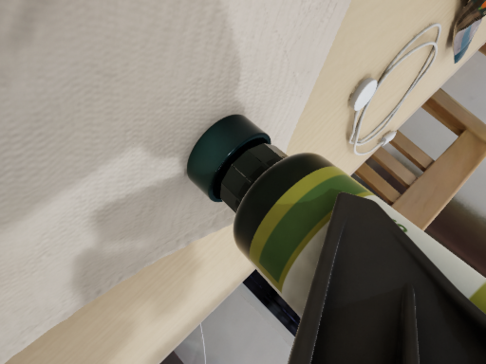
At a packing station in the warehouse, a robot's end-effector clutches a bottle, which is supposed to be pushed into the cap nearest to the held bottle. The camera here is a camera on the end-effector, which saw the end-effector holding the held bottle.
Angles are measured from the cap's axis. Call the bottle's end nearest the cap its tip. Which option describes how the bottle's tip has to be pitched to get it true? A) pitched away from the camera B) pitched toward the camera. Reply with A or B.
B
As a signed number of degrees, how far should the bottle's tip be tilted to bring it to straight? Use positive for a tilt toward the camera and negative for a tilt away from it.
+10°
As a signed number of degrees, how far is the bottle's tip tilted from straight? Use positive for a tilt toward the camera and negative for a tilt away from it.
-10°
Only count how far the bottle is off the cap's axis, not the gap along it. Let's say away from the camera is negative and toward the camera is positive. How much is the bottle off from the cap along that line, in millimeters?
+5 mm
